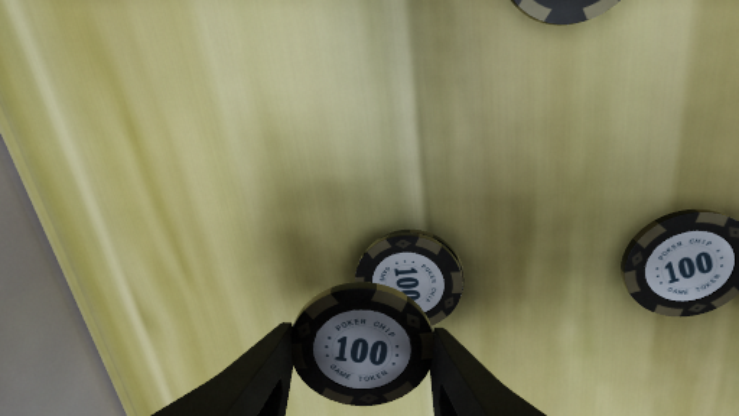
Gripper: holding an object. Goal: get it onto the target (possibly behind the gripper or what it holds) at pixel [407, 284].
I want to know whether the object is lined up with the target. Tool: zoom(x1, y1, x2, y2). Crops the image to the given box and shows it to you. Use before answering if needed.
zoom(210, 76, 550, 416)
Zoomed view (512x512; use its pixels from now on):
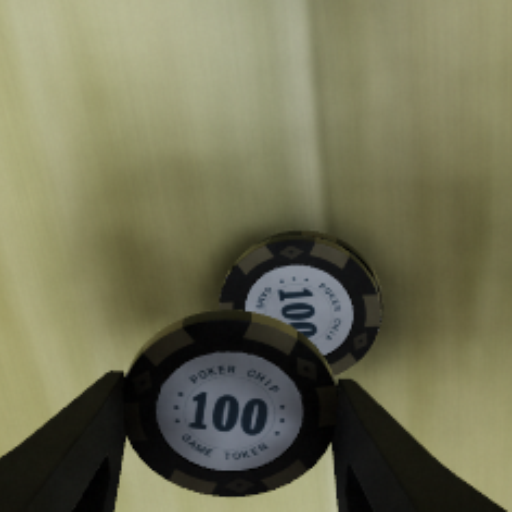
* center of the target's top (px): x=298, y=314
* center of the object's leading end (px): x=230, y=402
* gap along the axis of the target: 39 mm
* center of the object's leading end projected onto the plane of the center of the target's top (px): x=253, y=298
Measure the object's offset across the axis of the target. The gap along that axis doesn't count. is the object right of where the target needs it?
no
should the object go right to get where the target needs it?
yes
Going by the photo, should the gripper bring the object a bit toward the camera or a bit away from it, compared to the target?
A bit away from the camera, 2 mm.
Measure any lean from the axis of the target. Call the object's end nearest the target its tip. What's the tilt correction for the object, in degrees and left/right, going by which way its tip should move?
7° right
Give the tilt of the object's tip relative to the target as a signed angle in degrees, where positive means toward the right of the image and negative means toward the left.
-7°
